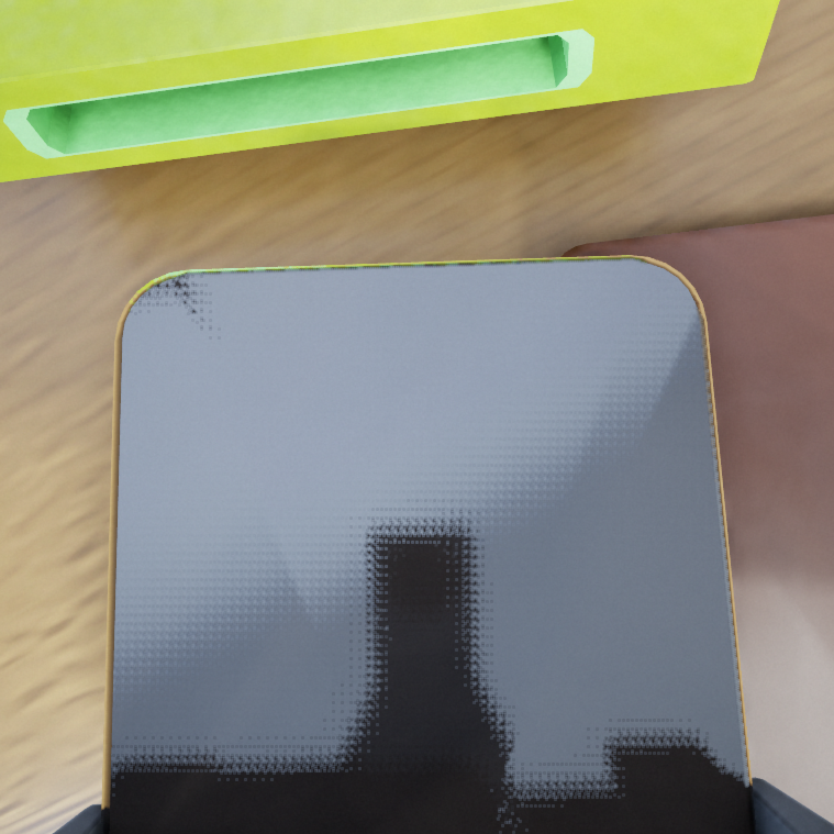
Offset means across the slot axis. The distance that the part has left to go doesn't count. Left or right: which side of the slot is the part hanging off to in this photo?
right
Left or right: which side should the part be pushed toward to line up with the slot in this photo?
left
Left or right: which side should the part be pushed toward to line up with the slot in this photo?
left
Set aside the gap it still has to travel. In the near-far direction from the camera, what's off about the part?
It's too far from the camera.
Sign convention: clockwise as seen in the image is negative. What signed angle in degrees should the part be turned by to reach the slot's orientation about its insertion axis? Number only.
7
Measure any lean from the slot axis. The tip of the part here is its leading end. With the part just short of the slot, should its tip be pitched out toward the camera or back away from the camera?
Back away from the camera
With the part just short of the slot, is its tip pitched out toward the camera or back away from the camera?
Out toward the camera
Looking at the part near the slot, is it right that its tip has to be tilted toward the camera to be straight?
No
